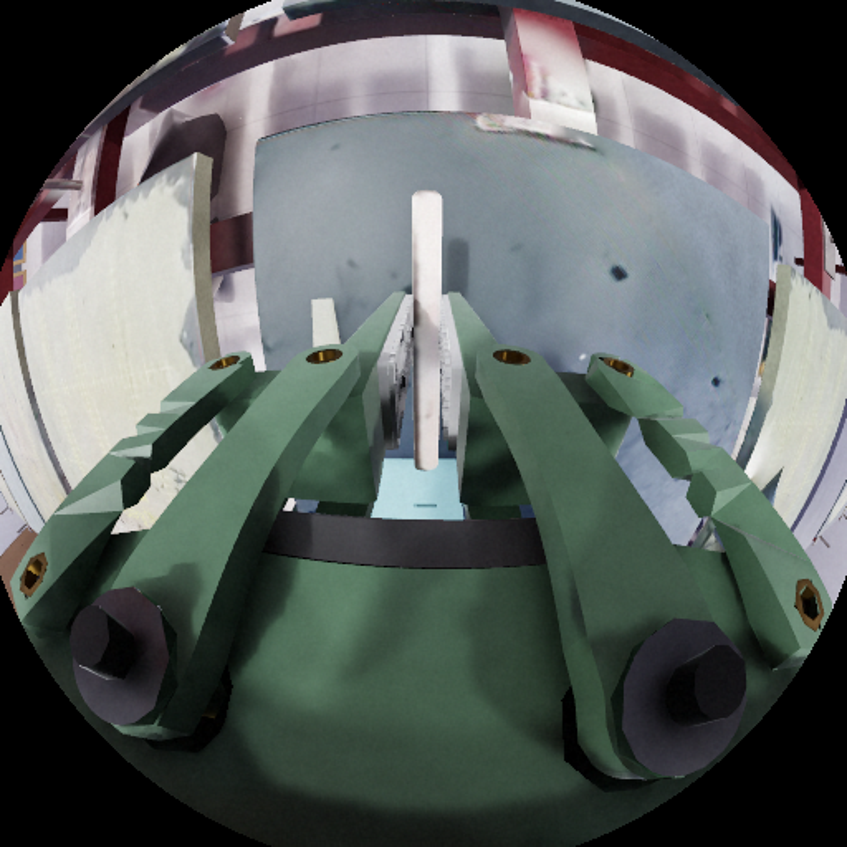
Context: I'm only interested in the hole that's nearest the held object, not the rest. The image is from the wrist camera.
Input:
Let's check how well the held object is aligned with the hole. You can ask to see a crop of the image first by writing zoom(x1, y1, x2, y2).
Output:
zoom(340, 350, 520, 530)
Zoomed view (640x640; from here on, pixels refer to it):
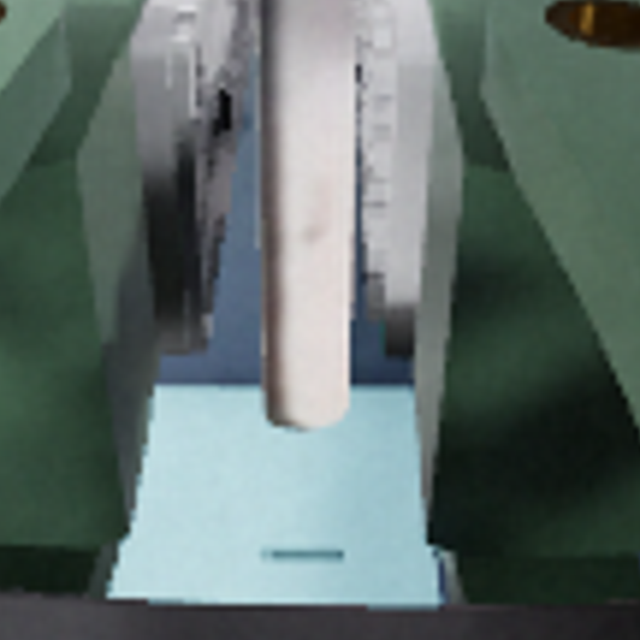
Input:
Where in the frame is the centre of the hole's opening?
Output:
(301, 554)
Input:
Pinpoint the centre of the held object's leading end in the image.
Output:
(305, 428)
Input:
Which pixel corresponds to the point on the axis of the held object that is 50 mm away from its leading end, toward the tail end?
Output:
(307, 66)
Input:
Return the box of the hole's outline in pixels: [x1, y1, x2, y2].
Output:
[258, 548, 343, 560]
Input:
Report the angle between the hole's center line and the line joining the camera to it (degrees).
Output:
50 deg
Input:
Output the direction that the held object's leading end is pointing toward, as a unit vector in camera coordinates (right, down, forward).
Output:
[0.00, 0.90, 0.43]
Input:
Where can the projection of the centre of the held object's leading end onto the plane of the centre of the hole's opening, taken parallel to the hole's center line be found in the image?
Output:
(305, 569)
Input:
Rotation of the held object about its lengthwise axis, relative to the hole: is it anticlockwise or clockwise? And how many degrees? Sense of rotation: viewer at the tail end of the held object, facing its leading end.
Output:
Hard to tell from this view: probably between 8 deg clockwise and 21 deg anticlockwise. A closer look or another angle would help.
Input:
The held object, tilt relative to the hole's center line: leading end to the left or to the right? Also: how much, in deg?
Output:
0 deg
